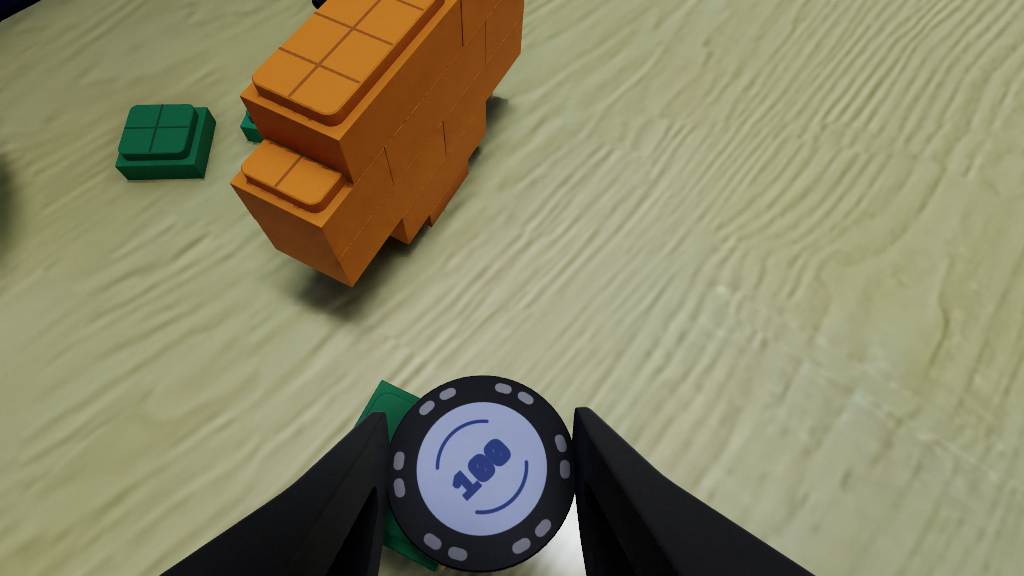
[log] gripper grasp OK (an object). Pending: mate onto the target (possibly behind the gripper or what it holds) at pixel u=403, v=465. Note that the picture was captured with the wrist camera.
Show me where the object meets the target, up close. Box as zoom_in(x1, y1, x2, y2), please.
zoom_in(240, 56, 760, 576)
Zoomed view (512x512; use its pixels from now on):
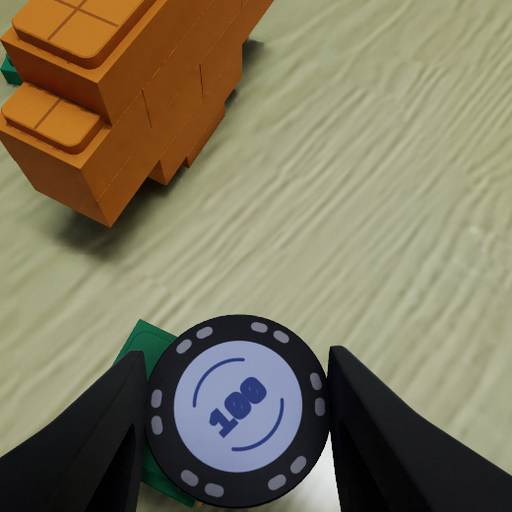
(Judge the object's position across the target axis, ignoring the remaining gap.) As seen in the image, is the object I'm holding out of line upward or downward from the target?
downward
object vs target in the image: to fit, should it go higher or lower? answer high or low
high
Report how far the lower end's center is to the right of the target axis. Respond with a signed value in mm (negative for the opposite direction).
17.3
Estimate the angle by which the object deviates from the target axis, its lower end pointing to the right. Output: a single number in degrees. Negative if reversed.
0
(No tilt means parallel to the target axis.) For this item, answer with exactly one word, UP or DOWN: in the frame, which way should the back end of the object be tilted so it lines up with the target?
DOWN
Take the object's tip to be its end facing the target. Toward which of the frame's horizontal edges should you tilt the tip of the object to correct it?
Toward the top edge
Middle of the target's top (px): [160, 403]
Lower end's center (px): [238, 406]
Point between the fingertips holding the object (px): [237, 370]
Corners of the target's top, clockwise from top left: [139, 325], [240, 374], [184, 491], [76, 434]
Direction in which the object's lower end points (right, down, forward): [-0.04, 0.50, 0.86]
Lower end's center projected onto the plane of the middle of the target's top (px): [238, 408]
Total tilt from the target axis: 5 degrees
